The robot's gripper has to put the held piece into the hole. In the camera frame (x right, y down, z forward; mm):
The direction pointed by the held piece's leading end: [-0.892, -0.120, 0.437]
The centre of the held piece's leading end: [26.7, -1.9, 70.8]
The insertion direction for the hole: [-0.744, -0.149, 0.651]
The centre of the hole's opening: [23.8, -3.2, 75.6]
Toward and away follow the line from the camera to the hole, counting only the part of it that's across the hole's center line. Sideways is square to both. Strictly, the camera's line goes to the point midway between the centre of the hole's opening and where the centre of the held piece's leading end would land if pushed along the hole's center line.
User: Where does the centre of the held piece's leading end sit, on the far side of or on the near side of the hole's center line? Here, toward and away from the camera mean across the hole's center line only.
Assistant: near side
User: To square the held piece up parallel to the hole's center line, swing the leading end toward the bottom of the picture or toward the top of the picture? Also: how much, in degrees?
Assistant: 2 degrees up
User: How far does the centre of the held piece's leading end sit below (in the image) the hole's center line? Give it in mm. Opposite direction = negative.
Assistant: 1
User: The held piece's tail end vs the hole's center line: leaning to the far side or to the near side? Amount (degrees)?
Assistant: 15 degrees to the far side
